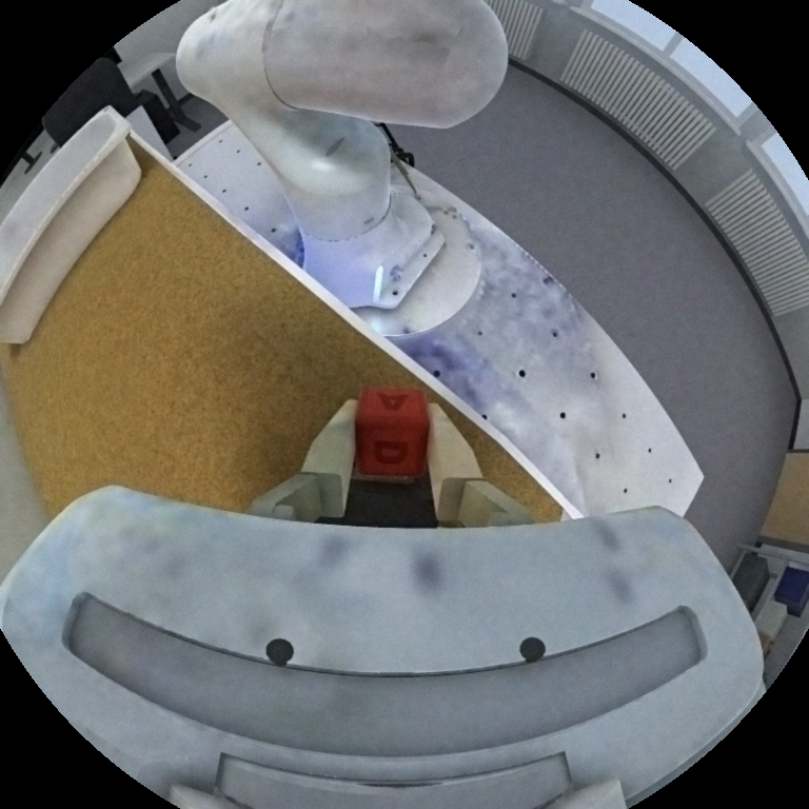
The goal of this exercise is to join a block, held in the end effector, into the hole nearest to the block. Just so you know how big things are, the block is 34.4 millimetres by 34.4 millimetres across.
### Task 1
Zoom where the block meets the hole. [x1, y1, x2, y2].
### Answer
[310, 390, 490, 570]
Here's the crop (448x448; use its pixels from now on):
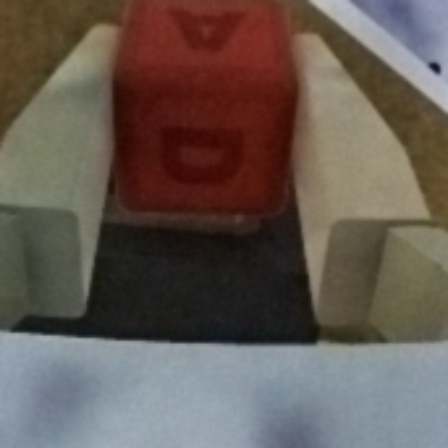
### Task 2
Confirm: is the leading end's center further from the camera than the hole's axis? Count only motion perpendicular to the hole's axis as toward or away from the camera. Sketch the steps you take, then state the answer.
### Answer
Leading end at (201, 167), hole at (160, 170)
Gap along the axis ≈ 8.8 mm
Pushed straight in, it lands at (197, 201)
Its miss has a component of 27.3 px nearer to the camera
Scale that way ≈ 2.29 px/mm
Offset = 27.3 / 2.29 = 11.9 mm
So: no
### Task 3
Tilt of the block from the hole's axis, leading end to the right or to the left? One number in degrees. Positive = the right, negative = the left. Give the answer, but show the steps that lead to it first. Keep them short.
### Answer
Leading end at (201, 167)
30 mm back along its center line: (206, 49)
If it were straight, that would be at (214, 39)
The difference has a component of 7.9 px to the left
At about 5.04 px/mm, that's 7.9 / 5.04 = 1.6 mm
Its back end leans asin(1.6 / 30) = 3° that way, so its leading end points to the right
So: +3
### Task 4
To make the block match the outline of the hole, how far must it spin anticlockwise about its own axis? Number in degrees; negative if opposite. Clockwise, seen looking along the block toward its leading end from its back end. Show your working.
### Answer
Across its leading end, its midline runs from (125, 164) to (276, 169)
Matched to the hole, that would run from (125, 163) to (276, 171)
So it's rolled about 2° anticlockwise
So: -2
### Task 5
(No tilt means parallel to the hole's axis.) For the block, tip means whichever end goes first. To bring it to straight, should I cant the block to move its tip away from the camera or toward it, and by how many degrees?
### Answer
Tip toward the camera, 10°
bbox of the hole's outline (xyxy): [61, 123, 245, 226]
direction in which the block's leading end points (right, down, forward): [-0.06, 0.86, 0.50]
